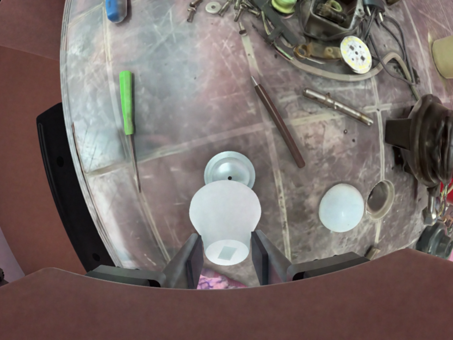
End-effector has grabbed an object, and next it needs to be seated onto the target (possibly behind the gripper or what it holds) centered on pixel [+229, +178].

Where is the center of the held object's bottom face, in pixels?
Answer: (225, 209)

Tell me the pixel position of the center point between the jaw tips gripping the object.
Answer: (227, 247)

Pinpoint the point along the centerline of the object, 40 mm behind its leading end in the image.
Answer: (226, 245)

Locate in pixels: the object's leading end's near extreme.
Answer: (223, 179)

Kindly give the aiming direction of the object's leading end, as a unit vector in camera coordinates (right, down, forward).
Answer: [-0.04, -0.46, 0.89]

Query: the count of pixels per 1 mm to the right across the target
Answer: 1.0

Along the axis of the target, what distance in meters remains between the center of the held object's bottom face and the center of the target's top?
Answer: Hard to tell from this far: about 0.0240 to 0.0440 m. A closer look would help.

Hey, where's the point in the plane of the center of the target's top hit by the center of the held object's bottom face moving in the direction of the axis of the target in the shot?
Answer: (225, 196)

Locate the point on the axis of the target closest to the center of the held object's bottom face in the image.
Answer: (230, 188)

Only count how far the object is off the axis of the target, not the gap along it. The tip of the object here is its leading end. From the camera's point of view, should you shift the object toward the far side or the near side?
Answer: The near side

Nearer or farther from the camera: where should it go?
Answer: nearer

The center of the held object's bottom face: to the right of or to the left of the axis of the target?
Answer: left

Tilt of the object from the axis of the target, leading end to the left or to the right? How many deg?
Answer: left, 1°

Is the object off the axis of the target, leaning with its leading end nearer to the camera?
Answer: yes

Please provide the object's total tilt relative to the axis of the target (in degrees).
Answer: 15°
